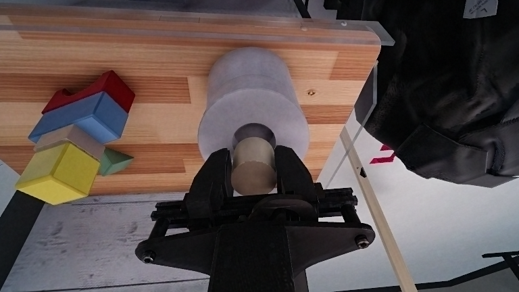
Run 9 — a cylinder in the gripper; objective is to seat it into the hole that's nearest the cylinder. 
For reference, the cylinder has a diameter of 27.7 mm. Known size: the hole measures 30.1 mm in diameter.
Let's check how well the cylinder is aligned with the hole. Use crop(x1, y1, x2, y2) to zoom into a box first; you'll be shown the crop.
crop(190, 80, 300, 190)
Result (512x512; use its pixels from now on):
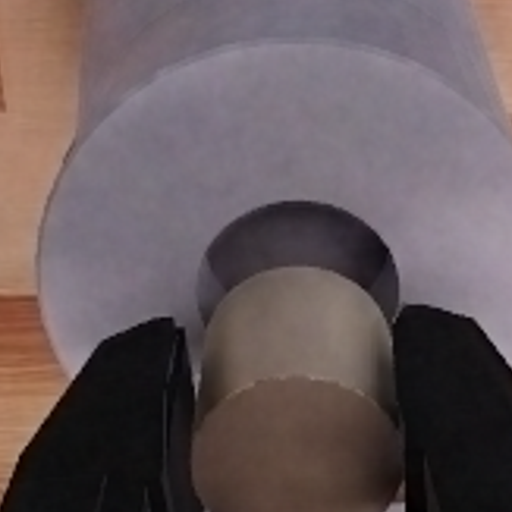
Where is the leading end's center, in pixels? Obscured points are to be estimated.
(298, 346)
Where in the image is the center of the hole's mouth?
(297, 293)
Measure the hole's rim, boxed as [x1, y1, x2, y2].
[195, 200, 399, 378]
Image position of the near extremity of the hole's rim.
(296, 200)
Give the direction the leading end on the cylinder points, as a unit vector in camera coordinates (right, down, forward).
[-0.02, -0.49, 0.87]
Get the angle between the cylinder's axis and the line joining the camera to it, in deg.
31.2°
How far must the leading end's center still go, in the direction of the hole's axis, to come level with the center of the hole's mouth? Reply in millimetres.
2.0 mm
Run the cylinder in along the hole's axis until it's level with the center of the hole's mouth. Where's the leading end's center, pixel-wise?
(298, 339)
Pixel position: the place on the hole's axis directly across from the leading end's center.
(298, 300)
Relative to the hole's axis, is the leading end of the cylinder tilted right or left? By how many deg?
Right, 0.6°
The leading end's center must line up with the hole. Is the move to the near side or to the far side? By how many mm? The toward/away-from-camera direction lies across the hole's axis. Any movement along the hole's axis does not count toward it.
Near side, 8.0 mm
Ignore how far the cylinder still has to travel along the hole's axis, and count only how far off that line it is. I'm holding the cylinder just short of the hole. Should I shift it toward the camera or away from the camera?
I should shift it toward the camera.
